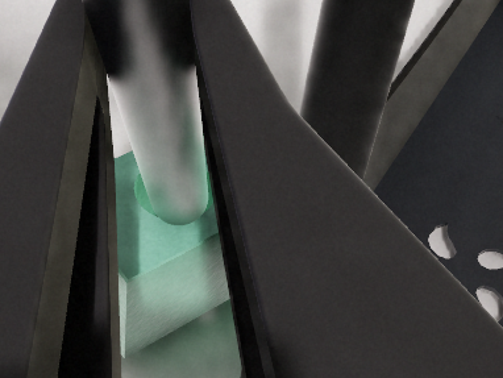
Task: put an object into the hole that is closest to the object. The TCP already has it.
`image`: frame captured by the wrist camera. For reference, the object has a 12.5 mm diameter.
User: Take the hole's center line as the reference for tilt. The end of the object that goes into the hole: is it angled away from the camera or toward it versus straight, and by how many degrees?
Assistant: Away from the camera, 27°
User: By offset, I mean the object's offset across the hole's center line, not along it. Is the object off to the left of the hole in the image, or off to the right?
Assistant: It's off to the right.
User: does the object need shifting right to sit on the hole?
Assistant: no
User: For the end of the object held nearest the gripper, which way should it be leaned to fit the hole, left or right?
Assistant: right
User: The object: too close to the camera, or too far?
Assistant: Too close
